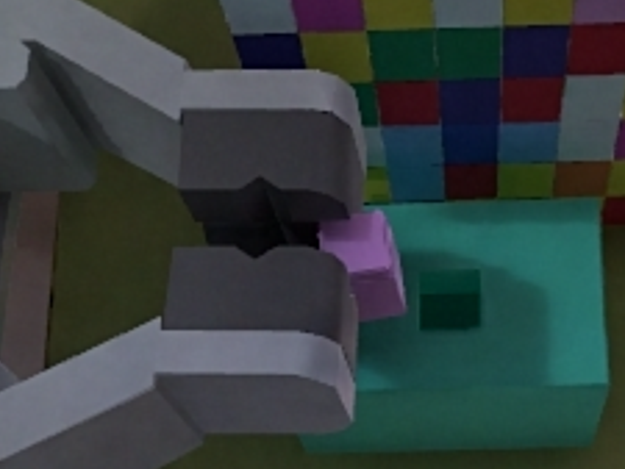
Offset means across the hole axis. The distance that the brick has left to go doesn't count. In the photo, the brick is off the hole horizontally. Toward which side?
The left side
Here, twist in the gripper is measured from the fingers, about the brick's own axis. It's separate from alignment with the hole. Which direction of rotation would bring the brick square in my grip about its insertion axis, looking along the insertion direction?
Clockwise
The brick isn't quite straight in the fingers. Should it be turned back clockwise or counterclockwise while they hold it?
It should be turned back clockwise, 10 degrees.
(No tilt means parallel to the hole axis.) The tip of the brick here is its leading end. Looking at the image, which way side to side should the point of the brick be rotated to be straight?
Left
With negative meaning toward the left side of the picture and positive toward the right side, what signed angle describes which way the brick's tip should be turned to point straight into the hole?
-4°
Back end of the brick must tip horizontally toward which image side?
Right
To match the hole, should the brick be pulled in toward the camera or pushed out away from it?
Pushed out
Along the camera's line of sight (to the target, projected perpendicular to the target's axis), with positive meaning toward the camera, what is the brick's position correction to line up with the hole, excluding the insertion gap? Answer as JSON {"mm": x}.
{"mm": -4}
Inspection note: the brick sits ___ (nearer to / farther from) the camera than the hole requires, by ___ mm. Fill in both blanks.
Nearer to, 4 mm
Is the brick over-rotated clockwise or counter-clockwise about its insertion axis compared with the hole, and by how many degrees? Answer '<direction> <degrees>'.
counter-clockwise 7
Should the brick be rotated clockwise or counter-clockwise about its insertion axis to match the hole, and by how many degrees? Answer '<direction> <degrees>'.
clockwise 7
